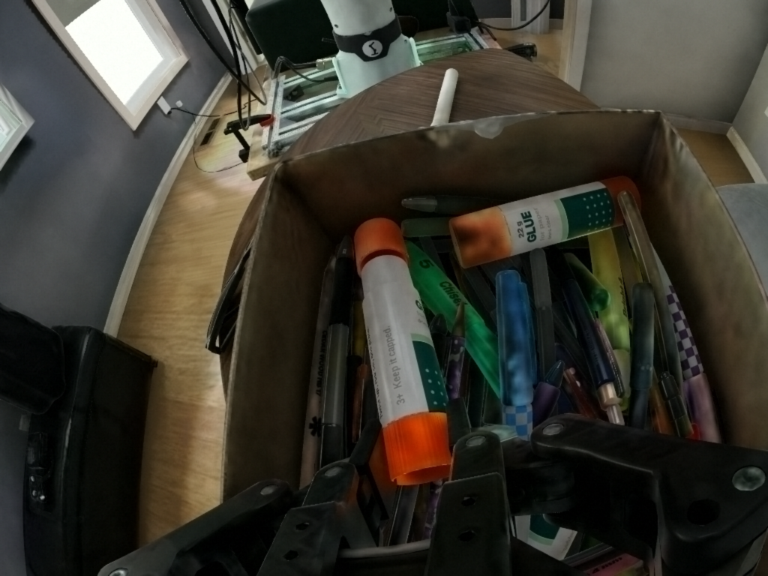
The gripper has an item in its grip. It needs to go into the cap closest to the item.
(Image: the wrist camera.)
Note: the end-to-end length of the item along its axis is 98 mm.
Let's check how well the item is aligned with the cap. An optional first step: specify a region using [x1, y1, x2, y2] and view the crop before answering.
[240, 190, 510, 460]
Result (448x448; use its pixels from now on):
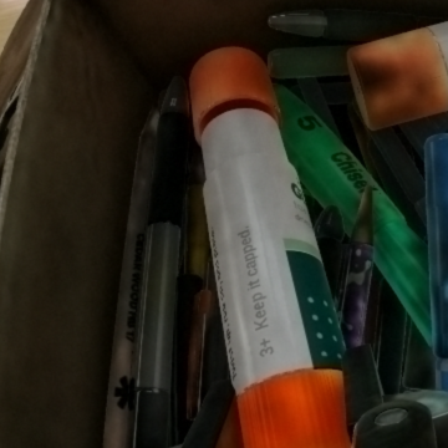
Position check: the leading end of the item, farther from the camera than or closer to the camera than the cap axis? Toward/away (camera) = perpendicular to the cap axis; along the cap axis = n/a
Farther
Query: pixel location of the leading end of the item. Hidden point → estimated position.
(240, 138)
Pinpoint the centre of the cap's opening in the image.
(238, 129)
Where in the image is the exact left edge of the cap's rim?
(198, 137)
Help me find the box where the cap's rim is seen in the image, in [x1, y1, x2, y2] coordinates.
[198, 98, 278, 157]
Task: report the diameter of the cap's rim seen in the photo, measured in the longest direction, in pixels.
80
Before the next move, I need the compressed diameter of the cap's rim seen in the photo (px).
57
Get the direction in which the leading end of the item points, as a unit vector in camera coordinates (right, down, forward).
[-0.15, -0.72, 0.68]
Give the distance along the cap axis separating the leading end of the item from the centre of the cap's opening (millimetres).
2
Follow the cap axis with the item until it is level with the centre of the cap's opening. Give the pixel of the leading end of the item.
(239, 132)
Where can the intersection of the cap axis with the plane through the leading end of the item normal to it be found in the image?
(239, 134)
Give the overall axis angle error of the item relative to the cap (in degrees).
0.9
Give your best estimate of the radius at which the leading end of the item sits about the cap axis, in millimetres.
2
